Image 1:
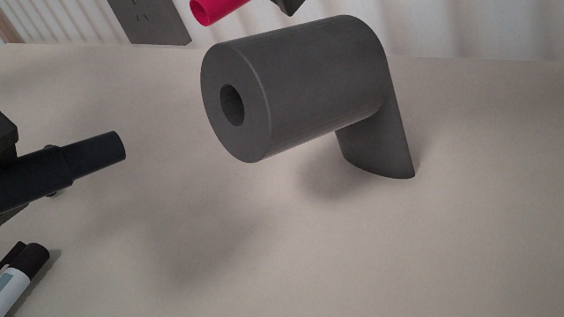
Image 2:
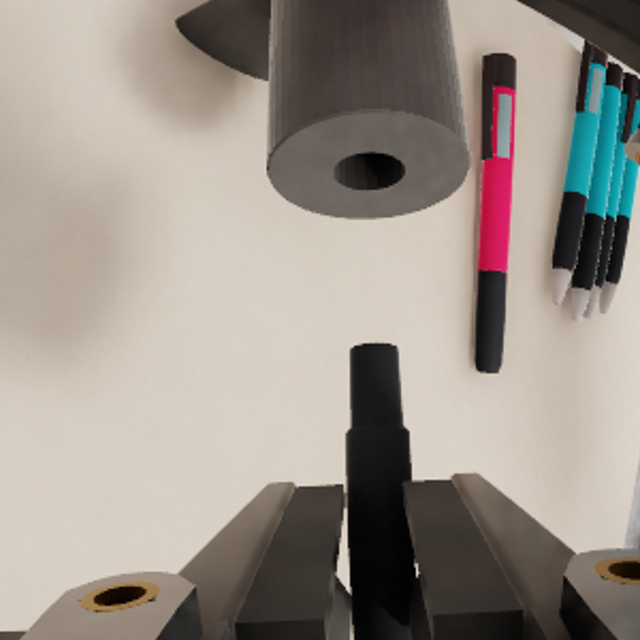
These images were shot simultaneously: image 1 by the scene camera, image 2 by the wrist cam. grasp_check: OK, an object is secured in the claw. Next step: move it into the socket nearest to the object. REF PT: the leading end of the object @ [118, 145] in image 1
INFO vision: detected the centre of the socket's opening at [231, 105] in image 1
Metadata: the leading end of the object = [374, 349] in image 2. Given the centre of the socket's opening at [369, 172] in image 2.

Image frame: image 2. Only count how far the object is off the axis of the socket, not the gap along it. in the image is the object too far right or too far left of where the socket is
too far left
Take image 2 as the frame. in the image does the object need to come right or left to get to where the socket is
right
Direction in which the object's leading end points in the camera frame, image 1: [0.76, -0.36, 0.55]
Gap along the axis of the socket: 35 mm
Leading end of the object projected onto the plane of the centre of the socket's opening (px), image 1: [232, 108]
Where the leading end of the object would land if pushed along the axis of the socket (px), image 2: [365, 174]
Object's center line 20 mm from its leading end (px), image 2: [378, 469]
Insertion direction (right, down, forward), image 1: [0.78, -0.32, 0.54]
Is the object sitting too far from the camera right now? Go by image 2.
Yes
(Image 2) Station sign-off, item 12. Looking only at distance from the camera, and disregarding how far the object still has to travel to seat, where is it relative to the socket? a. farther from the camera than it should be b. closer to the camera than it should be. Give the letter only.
a
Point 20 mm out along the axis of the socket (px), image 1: [169, 125]
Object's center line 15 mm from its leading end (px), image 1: [58, 167]
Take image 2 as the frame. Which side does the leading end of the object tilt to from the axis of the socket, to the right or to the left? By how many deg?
0 degrees
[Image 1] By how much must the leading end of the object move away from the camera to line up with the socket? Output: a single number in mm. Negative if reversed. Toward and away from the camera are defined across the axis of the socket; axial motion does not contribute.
0
